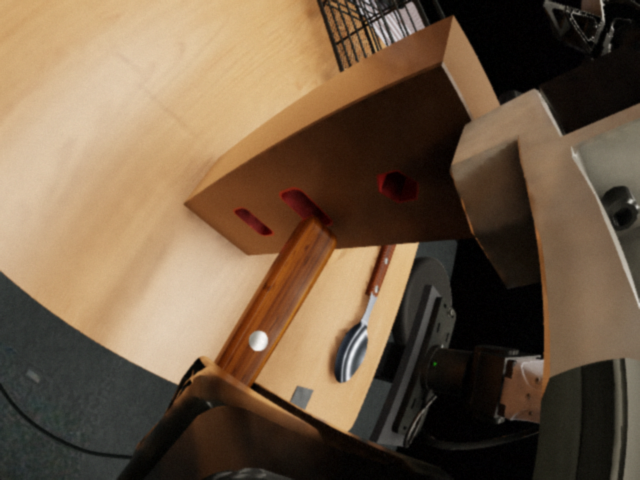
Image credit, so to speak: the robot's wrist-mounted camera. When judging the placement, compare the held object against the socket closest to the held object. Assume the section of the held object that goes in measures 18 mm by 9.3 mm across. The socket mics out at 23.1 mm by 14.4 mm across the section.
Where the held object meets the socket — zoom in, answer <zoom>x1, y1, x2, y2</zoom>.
<zoom>200, 130, 470, 400</zoom>
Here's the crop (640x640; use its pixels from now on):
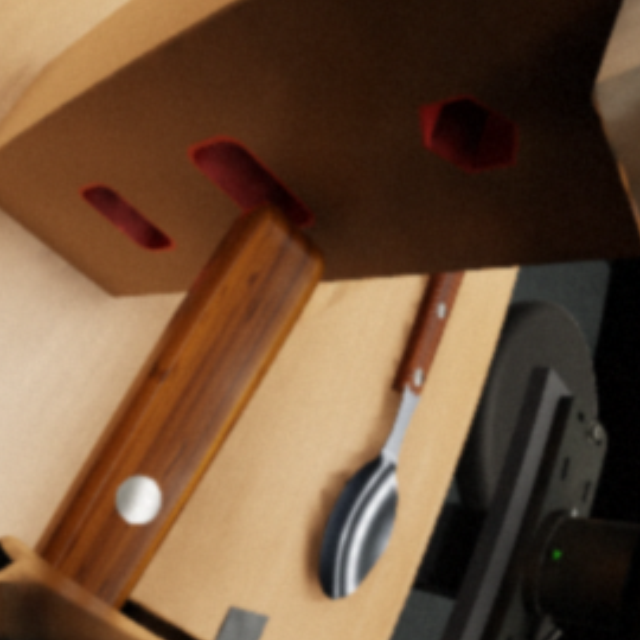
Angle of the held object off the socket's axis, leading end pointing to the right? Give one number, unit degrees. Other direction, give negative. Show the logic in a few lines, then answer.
Leading end at (291, 227)
50 mm back along its center line: (146, 466)
If it were straight, that would be at (166, 480)
The difference has a component of 24.1 px to the left
At about 6.47 px/mm, that's 24.1 / 6.47 = 3.7 mm
Its rear end leans asin(3.7 / 50) = 4° that way, so its leading end points to the right
Final answer: 4
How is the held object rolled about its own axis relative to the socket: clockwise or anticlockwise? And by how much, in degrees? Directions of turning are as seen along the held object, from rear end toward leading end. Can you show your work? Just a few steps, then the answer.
Across its leading end, its midline runs from (261, 199) to (321, 255)
Matched to the socket, that would run from (265, 197) to (316, 256)
So it's rolled about 10° anticlockwise
Final answer: 10° anticlockwise
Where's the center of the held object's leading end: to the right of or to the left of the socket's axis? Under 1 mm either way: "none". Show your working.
Leading end at (291, 227), socket at (251, 187)
Gap along the axis ≈ 2.5 mm
Pushed straight in, it lands at (297, 216)
Its miss has a component of 54.5 px to the right
Scale that way ≈ 5.51 px/mm
Offset = 54.5 / 5.51 = 9.9 mm
Final answer: right
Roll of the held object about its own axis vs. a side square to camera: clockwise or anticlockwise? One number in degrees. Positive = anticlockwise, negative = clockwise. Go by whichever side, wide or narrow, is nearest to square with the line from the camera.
-21
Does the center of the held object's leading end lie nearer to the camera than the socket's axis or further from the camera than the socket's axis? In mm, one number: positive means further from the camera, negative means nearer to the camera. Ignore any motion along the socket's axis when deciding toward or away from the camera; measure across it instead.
1.8
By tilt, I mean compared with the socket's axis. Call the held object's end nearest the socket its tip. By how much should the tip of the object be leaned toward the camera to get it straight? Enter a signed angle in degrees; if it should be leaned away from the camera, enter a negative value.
4°
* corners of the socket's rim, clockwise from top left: (184, 153), (232, 136), (318, 221), (266, 230)
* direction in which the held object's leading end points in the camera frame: [0.45, -0.75, 0.49]
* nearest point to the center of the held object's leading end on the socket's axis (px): (245, 197)
